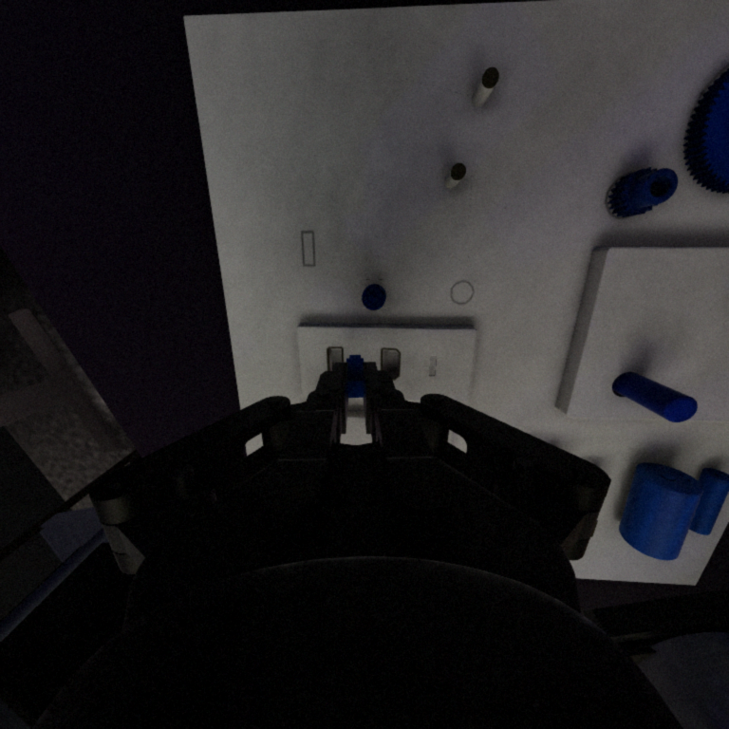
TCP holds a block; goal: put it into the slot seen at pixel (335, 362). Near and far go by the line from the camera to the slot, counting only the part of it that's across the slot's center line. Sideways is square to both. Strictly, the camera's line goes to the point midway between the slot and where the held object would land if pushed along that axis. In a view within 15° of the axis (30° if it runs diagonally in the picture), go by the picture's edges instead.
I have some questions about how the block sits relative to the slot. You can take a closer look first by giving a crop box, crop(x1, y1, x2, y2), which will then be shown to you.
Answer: crop(280, 310, 390, 420)
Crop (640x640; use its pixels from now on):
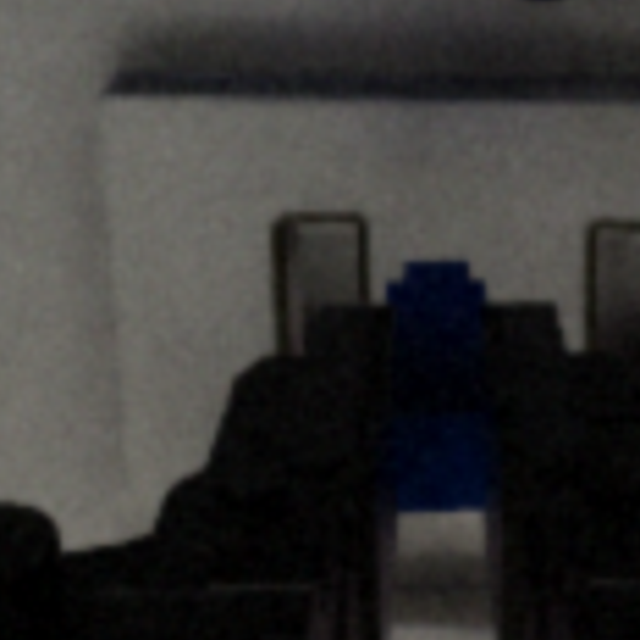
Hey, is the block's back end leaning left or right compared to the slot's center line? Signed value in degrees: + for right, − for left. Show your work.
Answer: Leading end at (442, 342)
20 mm back along its center line: (445, 432)
If it were straight, that would be at (423, 416)
The difference has a component of 26.1 px right
At about 11.04 px/mm, that's 26.1 / 11.04 = 2.4 mm
Its back end leans asin(2.4 / 20) = 7° that way, so its leading end points left
Answer: +7
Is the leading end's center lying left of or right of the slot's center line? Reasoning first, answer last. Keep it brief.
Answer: Leading end at (442, 342), slot at (322, 307)
Gap along the axis ≈ 23.8 mm
Pushed straight in, it lands at (459, 272)
Its miss has a component of 116.2 px right
Scale that way ≈ 8.68 px/mm
Offset = 116.2 / 8.68 = 13.4 mm
Answer: Right
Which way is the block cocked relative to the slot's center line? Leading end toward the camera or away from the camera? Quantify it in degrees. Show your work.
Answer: Leading end at (442, 342)
20 mm back along its center line: (445, 432)
If it were straight, that would be at (423, 416)
The difference has a component of 7.8 px away from the camera
At about 10.3 px/mm, that's 7.8 / 10.3 = 0.8 mm
Its back end leans asin(0.8 / 20) = 2° that way, so its leading end points toward the camera
Answer: 2° toward
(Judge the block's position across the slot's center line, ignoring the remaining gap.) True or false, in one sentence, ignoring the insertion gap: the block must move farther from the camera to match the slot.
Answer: True, it must move farther from the camera.
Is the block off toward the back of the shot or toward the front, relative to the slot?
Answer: Toward the front
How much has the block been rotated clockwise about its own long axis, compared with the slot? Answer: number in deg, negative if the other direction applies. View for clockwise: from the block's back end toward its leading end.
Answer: -3
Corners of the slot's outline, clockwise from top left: (282, 221), (357, 222), (361, 390), (289, 389)
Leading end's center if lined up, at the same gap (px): (288, 380)
